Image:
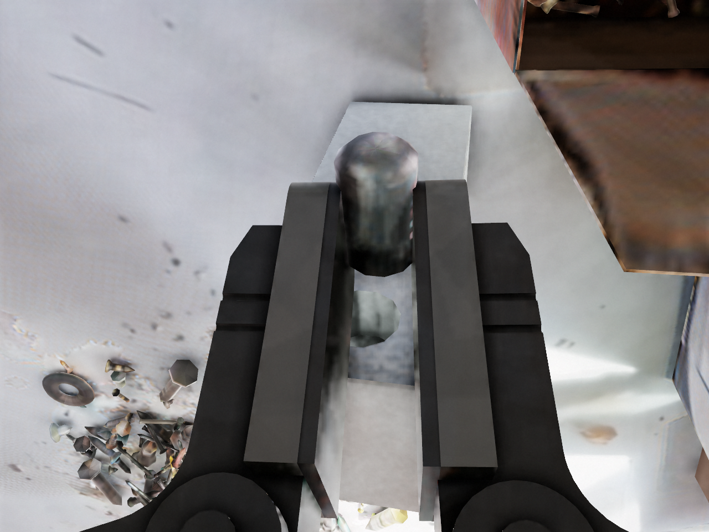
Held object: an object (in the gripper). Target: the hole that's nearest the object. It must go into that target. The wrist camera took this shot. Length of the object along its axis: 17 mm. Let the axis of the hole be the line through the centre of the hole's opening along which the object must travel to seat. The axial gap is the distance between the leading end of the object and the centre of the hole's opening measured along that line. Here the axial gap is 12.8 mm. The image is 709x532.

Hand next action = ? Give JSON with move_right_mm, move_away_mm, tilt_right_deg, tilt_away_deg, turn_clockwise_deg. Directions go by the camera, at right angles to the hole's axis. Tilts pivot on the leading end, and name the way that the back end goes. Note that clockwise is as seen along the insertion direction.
{"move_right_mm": -3.6, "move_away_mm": 0.0, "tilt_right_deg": 1, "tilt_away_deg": 7, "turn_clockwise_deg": 0}
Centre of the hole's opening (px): (359, 317)
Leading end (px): (380, 250)
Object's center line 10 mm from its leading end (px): (378, 195)
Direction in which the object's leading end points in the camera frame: [0.07, 0.69, 0.72]
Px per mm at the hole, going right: 6.5
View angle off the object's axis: 45 deg
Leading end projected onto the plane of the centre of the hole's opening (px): (383, 316)
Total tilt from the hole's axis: 7 deg
